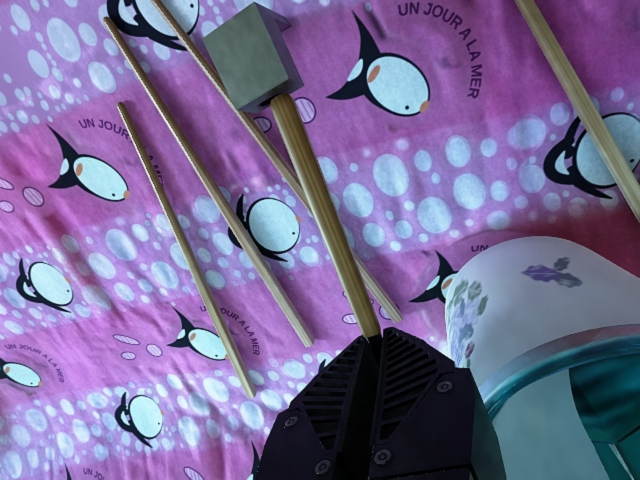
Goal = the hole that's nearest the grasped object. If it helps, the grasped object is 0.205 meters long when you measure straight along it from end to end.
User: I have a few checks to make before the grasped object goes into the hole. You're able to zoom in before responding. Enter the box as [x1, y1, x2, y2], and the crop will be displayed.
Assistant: [220, 60, 330, 170]
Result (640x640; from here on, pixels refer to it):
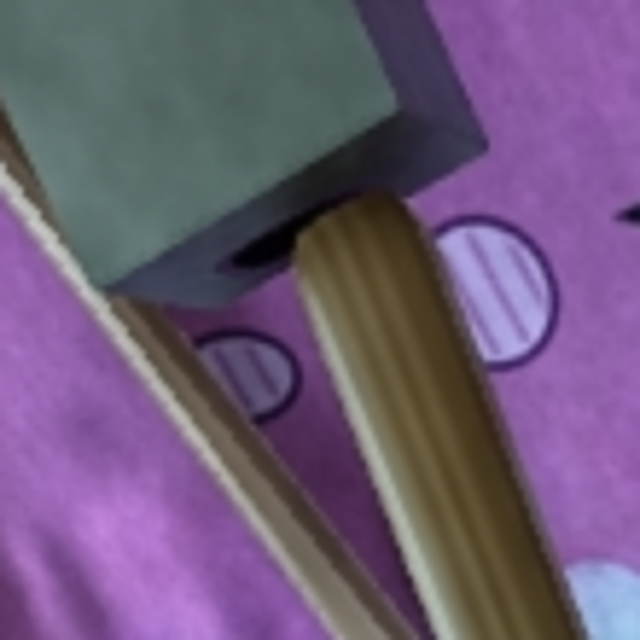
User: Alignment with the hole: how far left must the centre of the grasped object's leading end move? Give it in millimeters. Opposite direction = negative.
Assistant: +3
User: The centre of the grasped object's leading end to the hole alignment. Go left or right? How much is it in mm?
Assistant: 3 mm left
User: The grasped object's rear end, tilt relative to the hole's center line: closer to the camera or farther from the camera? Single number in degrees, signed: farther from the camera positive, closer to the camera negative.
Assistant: -8
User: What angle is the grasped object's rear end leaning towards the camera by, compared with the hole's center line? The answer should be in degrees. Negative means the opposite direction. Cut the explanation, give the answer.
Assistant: +8
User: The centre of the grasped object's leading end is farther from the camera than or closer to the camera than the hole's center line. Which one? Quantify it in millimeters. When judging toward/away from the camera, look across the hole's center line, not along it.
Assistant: 5 mm closer
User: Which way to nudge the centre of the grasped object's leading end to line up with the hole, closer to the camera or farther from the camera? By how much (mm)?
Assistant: 5 mm farther
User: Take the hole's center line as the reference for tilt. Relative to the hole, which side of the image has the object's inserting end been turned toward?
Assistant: Right
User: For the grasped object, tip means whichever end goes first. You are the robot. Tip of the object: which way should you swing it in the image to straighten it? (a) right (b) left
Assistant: b
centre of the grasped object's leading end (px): (347, 215)
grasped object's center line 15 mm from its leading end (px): (423, 407)
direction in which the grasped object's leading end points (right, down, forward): [-0.37, -0.93, 0.00]
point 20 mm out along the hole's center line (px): (418, 480)
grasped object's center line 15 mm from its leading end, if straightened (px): (436, 409)
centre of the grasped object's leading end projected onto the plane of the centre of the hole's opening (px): (337, 192)
